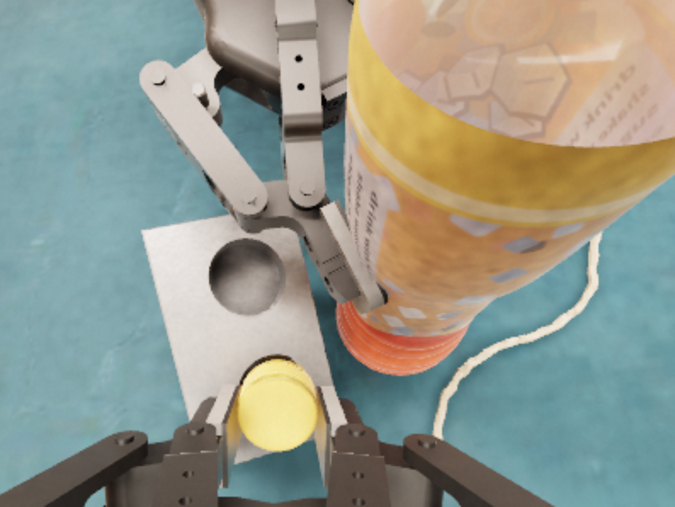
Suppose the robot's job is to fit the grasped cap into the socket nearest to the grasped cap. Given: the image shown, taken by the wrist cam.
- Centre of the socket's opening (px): (276, 392)
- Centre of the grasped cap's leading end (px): (278, 395)
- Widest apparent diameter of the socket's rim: 78 px
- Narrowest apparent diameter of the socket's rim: 74 px
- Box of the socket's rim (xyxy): [237, 354, 313, 431]
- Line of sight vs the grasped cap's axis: 20°

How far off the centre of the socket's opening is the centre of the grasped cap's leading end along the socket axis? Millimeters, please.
Unclear from nearly end-on: about 1 to 19 mm. A look from the side would help.
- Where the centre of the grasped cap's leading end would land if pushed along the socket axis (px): (274, 392)

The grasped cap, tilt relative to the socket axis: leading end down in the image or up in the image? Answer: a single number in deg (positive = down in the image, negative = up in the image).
-11

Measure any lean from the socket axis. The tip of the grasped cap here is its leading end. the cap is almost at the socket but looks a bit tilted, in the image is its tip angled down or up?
its tip is angled up.

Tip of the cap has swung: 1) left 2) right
2

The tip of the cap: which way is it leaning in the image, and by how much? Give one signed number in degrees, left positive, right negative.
-12°

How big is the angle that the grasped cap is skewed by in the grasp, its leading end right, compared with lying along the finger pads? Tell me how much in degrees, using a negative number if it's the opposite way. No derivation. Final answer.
0
